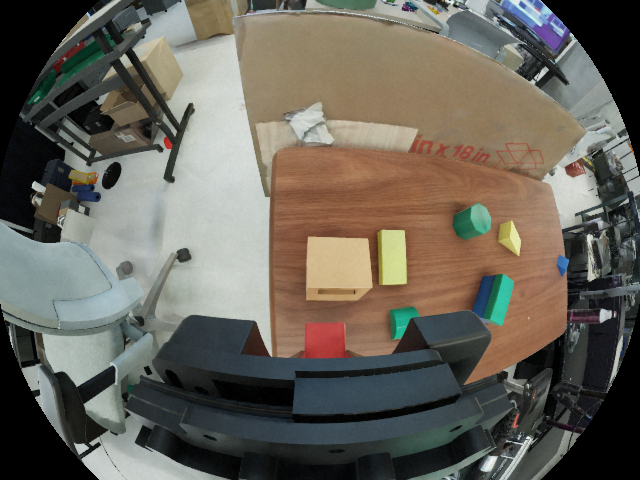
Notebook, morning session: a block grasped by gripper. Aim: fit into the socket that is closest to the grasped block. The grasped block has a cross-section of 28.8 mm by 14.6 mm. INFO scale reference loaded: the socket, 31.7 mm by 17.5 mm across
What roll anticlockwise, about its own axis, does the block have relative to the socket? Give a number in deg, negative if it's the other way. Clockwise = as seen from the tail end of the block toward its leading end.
+13
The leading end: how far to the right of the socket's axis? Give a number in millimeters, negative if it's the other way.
-10.0
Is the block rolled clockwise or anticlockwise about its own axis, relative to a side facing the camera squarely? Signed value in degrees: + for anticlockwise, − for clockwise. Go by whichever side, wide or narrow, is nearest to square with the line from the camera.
+7
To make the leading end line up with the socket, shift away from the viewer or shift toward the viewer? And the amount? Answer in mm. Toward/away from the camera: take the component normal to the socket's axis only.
Can't tell exactly from this view: somewhere between 1.0 mm away and 16.0 mm away. A closer look or another angle would help.
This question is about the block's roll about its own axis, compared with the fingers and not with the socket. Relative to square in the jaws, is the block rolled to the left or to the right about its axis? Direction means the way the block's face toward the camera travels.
left
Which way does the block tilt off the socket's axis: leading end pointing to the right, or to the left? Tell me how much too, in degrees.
0°
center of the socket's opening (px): (338, 292)
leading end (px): (325, 323)
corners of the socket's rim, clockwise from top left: (318, 289), (360, 289), (355, 294), (317, 294)
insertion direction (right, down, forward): [0.00, -0.89, 0.45]
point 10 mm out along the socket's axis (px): (338, 304)
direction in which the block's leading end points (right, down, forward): [-0.01, -0.91, 0.42]
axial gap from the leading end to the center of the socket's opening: 25.0 mm
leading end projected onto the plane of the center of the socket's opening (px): (325, 290)
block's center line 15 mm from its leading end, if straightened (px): (325, 343)
